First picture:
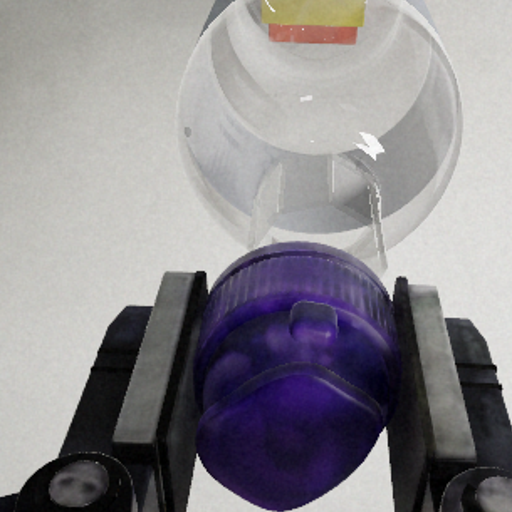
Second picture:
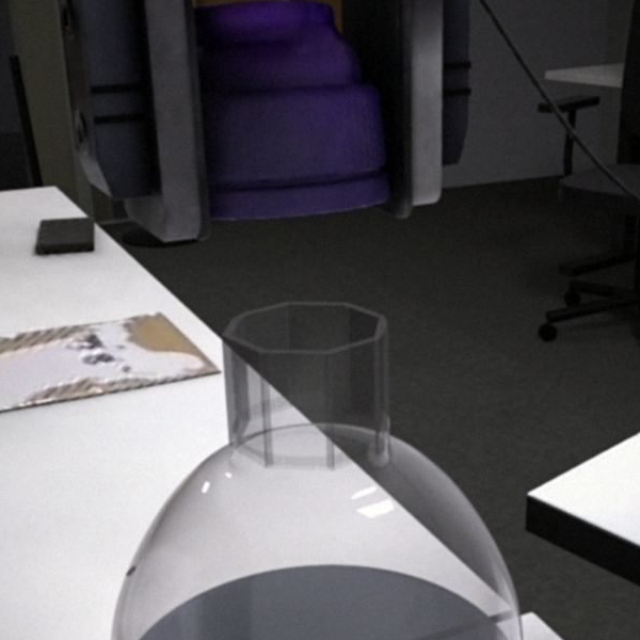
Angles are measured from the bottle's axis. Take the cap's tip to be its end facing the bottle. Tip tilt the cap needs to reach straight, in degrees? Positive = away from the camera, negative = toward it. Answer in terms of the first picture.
-8°
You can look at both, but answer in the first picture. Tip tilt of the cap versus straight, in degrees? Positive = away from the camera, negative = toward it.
+8°
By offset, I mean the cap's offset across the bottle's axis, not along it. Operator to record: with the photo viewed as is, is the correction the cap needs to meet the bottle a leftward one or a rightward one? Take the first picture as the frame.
Rightward
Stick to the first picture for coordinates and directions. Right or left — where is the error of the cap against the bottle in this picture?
Left
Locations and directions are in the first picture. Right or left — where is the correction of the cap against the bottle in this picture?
Right
